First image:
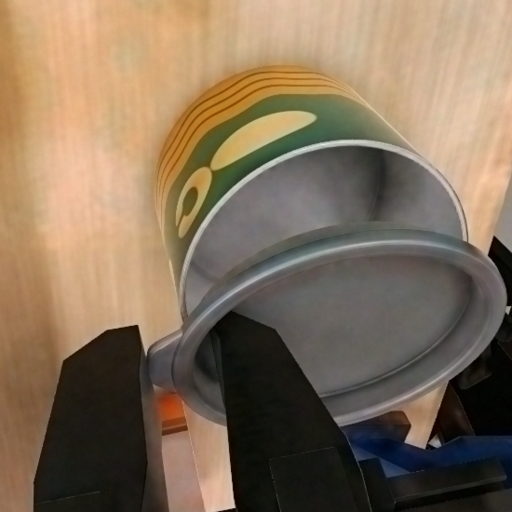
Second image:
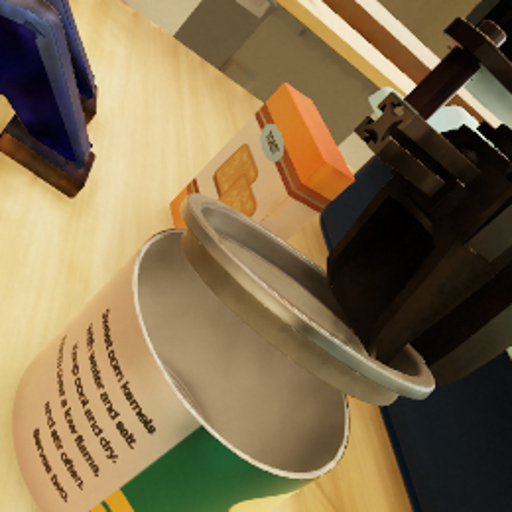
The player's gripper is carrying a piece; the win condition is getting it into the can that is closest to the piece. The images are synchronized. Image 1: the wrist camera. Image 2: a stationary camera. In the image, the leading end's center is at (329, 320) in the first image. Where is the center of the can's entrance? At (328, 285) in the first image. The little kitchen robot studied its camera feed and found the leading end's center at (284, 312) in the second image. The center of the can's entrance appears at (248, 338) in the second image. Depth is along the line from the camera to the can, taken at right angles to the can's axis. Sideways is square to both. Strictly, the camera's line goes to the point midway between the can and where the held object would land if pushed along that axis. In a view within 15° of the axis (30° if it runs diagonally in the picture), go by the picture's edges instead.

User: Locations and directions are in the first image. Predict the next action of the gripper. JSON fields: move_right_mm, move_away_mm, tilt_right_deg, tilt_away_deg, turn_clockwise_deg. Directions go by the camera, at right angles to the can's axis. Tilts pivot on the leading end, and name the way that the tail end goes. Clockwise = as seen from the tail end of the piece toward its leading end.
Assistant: {"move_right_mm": 3.1, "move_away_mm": -0.4, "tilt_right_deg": 10, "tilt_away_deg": -16, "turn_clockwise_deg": 0}
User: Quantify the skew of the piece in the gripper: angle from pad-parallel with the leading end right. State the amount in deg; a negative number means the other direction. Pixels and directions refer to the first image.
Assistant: 0.6
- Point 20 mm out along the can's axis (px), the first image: (359, 341)
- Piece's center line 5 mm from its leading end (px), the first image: (335, 340)
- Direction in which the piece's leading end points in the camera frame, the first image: [-0.19, -0.83, 0.52]
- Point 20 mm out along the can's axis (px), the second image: (310, 287)
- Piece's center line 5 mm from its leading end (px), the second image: (298, 295)
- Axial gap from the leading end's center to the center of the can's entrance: 10 mm
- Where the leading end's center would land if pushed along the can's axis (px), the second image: (255, 336)
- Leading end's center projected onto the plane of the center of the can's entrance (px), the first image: (315, 294)
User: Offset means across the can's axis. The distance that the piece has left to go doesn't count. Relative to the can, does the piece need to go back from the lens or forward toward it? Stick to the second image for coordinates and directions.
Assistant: Forward toward the lens, 3 mm.
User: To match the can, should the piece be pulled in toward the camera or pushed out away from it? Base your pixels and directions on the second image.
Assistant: Pulled in
